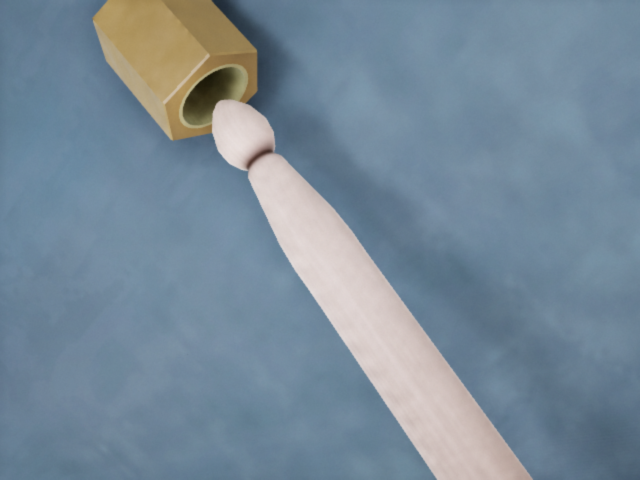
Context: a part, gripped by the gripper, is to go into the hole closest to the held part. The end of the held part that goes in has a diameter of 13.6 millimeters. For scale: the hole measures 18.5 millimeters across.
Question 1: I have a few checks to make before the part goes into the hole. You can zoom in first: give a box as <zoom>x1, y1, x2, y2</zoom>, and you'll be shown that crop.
<zoom>110, 30, 420, 340</zoom>
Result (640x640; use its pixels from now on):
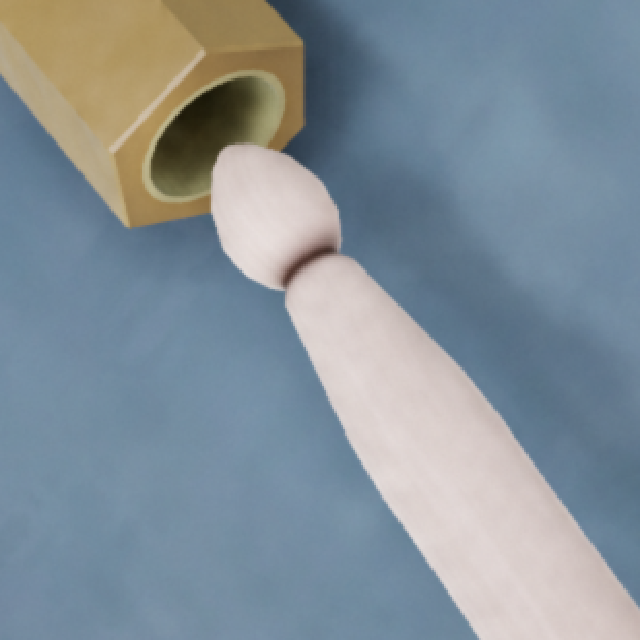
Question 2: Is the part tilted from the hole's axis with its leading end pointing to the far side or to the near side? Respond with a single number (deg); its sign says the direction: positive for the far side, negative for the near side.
4
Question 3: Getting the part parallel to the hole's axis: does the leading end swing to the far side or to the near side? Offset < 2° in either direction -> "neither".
near side
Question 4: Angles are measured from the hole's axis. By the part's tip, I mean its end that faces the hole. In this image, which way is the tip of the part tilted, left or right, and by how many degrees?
Right, 5 degrees
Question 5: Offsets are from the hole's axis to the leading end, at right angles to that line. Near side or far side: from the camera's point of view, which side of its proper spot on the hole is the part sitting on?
Near side
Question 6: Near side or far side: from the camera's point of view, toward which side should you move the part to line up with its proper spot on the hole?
Far side
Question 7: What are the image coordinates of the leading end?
[226, 150]
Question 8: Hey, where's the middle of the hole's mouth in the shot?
[215, 138]
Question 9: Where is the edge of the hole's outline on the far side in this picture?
[241, 168]
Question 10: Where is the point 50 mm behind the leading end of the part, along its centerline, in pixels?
[464, 482]
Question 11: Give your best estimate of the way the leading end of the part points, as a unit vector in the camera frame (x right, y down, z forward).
[-0.55, -0.77, 0.33]
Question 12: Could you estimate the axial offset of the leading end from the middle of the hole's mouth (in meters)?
0.0031 m
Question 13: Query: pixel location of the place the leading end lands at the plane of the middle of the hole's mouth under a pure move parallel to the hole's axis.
[211, 132]
